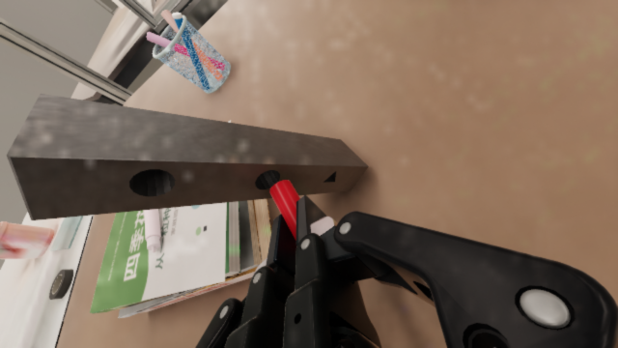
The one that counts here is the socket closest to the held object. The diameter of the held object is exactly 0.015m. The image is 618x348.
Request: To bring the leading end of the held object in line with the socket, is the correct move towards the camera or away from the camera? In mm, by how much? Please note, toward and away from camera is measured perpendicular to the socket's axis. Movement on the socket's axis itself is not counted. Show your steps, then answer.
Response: Leading end at [279, 185], socket at [267, 180]
Gap along the axis ≈ 6.5 mm
Pushed straight in, it lands at [275, 179]
Its miss has a component of 3.0 px away from the camera
Scale that way ≈ 0.95 px/mm
Offset = 3.0 / 0.95 = 3.2 mm
So: 3.2 mm towards
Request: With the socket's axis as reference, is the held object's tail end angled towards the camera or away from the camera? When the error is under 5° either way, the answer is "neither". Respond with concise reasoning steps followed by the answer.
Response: Leading end at [279, 185]
20 mm back along its center line: [293, 211]
If it were straight, that would be at [293, 209]
The difference has a component of 3.2 px away from the camera
At about 0.81 px/mm, that's 3.2 / 0.81 = 4.0 mm
Its tail end leans asin(4.0 / 20) = 12° that way, so its leading end points towards the camera
So: Away
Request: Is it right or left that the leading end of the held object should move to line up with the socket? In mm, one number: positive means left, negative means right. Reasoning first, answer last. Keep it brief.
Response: Leading end at [279, 185], socket at [267, 180]
Gap along the axis ≈ 6.5 mm
Pushed straight in, it lands at [275, 179]
Its miss has a component of 7.0 px right
Scale that way ≈ 1.53 px/mm
Offset = 7.0 / 1.53 = 4.6 mm
So: 4.6
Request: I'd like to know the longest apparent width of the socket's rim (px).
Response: 27
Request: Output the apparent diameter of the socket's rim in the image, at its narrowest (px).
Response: 17
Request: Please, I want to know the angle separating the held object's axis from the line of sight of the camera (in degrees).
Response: 65
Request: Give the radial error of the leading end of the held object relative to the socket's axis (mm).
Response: 5.6
